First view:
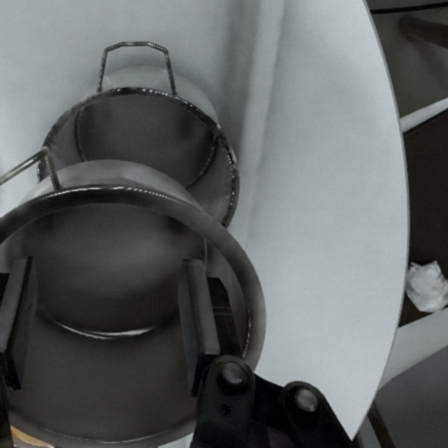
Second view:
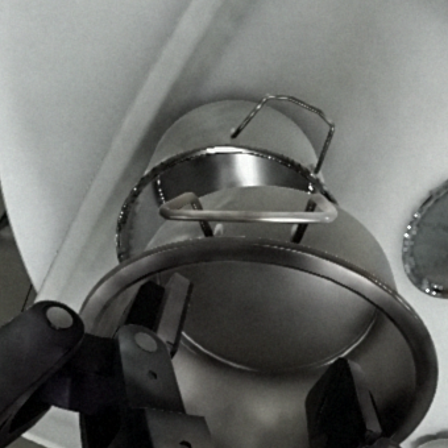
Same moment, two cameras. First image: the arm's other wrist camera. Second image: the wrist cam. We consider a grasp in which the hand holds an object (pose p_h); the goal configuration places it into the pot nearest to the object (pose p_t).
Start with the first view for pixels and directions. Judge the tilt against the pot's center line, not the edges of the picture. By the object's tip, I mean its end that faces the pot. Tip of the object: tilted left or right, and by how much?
Left by 7°

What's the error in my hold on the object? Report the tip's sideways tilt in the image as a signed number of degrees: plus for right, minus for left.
-7°

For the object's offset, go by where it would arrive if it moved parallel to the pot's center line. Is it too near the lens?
No

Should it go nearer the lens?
Yes

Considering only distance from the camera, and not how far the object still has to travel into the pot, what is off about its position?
It is too far from the camera

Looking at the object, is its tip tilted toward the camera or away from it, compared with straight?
away

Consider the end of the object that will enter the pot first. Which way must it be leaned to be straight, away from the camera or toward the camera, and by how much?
Toward the camera, 5°

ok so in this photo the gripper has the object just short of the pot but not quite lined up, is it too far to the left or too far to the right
too far to the left
